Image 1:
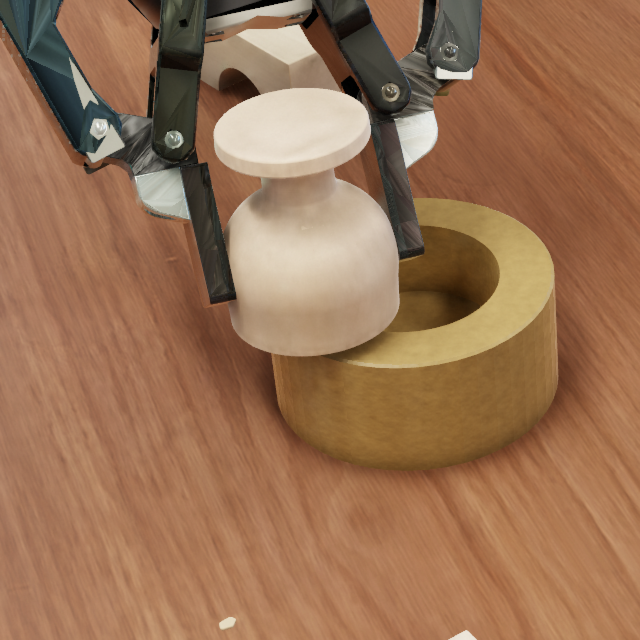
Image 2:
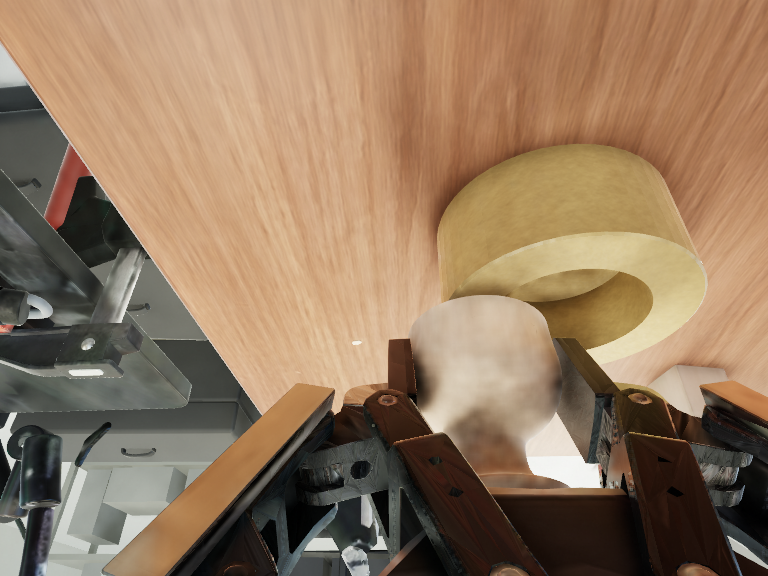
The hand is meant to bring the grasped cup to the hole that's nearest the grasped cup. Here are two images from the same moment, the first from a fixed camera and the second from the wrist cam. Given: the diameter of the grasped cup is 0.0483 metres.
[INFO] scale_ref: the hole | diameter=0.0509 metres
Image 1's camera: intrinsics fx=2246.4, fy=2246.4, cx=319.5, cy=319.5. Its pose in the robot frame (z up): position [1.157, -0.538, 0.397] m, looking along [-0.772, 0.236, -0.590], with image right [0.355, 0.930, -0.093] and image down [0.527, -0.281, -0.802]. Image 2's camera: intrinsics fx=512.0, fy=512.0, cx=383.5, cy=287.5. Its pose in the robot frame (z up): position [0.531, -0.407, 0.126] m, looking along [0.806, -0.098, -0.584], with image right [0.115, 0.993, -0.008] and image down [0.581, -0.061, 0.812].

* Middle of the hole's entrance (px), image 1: [408, 277]
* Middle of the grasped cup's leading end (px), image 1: [315, 309]
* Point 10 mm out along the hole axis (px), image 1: [405, 247]
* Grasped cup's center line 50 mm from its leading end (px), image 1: [294, 149]
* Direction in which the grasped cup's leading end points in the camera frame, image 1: [0.11, 0.83, 0.54]
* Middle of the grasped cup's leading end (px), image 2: [476, 336]
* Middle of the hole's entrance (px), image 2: [567, 316]
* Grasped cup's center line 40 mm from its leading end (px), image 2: [490, 453]
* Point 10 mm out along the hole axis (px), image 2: [574, 343]
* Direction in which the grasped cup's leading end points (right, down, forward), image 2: [0.01, -0.78, 0.63]
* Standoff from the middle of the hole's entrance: 2.5 mm
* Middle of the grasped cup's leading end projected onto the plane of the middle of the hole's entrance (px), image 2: [475, 330]
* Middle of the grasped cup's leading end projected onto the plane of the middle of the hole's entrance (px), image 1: [316, 316]
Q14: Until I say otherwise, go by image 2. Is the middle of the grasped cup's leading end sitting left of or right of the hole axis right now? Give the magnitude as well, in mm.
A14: Left, 29.9 mm
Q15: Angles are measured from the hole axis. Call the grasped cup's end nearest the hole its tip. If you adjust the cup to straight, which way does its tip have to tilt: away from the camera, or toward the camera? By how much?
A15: Toward the camera, 3 degrees
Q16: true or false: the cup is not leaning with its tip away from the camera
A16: false
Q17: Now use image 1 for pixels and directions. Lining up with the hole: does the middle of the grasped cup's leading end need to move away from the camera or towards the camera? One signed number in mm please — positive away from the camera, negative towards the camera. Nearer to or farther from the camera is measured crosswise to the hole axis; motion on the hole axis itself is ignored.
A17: +14.3
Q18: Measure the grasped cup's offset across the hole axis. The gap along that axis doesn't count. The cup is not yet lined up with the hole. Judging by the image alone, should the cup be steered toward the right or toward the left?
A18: Toward the right
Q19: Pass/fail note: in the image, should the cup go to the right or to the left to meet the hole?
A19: To the right
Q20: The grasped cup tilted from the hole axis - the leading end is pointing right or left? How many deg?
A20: Right, 1°
